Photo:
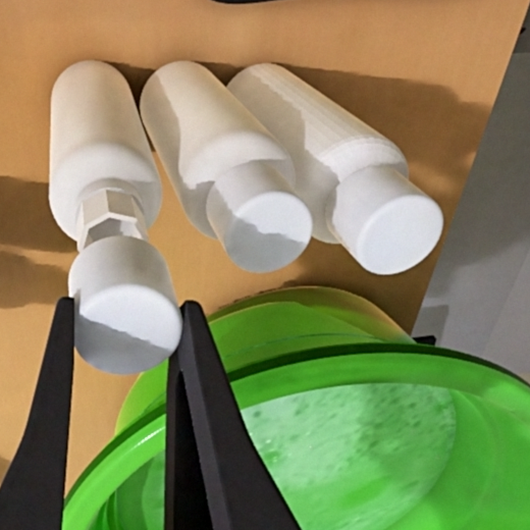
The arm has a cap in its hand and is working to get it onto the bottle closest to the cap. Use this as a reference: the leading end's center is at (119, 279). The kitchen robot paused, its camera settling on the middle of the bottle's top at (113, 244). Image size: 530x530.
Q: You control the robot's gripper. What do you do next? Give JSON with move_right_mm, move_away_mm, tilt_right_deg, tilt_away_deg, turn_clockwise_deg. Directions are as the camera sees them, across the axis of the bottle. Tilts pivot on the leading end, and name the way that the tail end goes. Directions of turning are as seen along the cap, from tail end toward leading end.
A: {"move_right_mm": 0.0, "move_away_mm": 1.7, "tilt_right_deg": 0, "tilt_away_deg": 2, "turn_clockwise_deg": 0}
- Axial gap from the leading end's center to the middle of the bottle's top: 19.8 mm
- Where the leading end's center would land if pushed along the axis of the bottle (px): (113, 239)
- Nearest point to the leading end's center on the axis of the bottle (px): (120, 284)
